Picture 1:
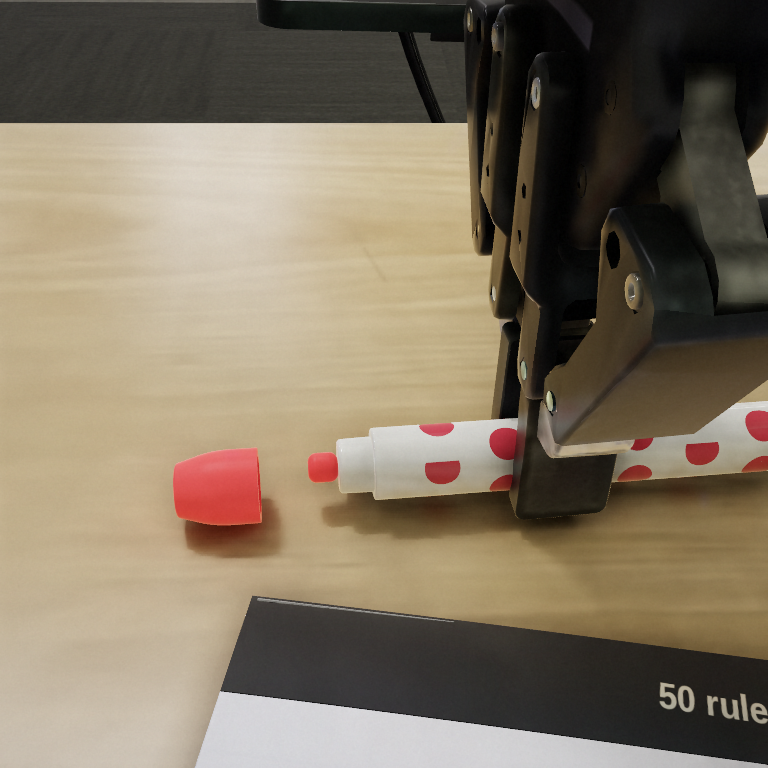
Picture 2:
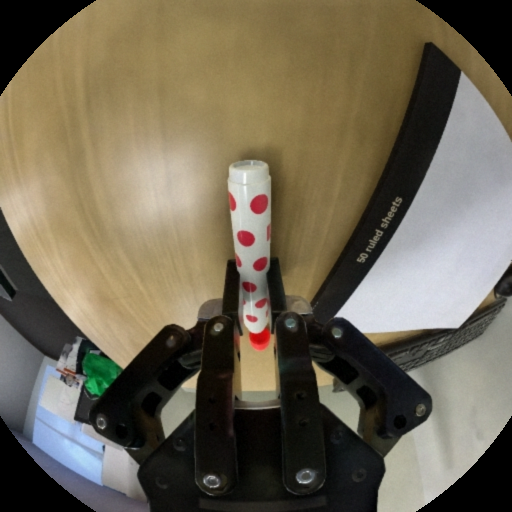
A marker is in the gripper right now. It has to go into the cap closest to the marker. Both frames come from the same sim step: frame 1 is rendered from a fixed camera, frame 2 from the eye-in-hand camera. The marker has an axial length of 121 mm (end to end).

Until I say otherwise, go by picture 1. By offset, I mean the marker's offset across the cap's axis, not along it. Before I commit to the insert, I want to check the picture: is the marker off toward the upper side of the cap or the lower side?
It's off toward the upper side in the picture.
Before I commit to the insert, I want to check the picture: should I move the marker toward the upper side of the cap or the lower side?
Move it toward the lower side in the picture.
